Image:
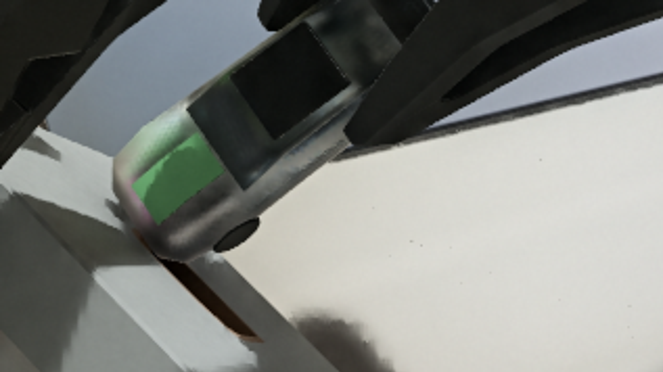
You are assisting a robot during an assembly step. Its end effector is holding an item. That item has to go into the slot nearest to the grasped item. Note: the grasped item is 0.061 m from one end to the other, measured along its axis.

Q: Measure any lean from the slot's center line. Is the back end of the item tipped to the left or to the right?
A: right

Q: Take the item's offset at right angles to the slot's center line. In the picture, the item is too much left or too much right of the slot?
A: Too much left

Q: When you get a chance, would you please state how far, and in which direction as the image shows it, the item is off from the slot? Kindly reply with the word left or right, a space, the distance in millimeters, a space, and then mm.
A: left 13.6 mm

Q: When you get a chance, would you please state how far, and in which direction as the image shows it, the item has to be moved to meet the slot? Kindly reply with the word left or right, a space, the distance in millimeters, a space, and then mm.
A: right 13.6 mm
